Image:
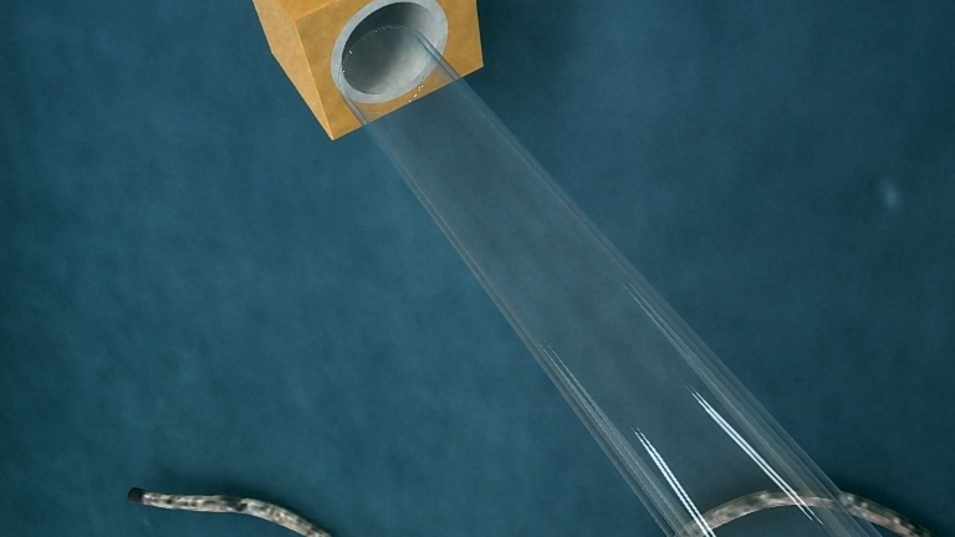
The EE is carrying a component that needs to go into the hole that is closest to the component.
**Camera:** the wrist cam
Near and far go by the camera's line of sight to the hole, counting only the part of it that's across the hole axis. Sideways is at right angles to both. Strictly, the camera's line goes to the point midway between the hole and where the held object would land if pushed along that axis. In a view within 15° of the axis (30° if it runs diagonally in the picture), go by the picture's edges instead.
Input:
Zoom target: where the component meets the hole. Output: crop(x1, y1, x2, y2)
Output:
crop(250, 0, 680, 430)
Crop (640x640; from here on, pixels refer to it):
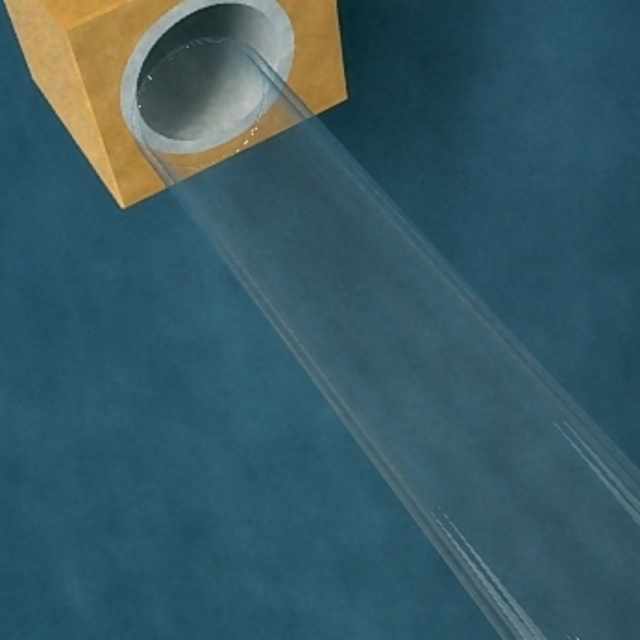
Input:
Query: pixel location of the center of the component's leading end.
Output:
(201,104)
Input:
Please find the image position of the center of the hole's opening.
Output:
(209,74)
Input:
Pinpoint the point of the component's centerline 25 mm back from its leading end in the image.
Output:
(292,215)
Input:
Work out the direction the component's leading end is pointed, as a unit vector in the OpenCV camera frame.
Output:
[-0.48, -0.64, 0.60]
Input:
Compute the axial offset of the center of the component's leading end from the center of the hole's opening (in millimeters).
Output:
5.5 mm
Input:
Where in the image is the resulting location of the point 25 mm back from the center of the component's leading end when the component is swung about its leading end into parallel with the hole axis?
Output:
(298,229)
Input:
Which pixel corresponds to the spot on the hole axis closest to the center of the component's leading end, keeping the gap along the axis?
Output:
(229,98)
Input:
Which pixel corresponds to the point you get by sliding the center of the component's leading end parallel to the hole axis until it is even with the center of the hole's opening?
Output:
(181,80)
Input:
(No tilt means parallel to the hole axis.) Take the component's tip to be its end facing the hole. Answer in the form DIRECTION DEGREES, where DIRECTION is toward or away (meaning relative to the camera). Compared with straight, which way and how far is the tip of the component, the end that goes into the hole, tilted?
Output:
away 6
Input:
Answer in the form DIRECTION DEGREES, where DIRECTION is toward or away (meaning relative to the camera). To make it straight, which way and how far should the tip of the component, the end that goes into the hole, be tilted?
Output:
toward 6
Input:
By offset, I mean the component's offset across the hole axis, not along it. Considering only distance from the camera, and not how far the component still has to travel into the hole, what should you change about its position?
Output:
Move it farther from the camera
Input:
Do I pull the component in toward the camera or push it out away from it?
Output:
Push it out away from the camera, 2.3 mm.
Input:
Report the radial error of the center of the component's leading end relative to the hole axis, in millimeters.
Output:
4.0 mm
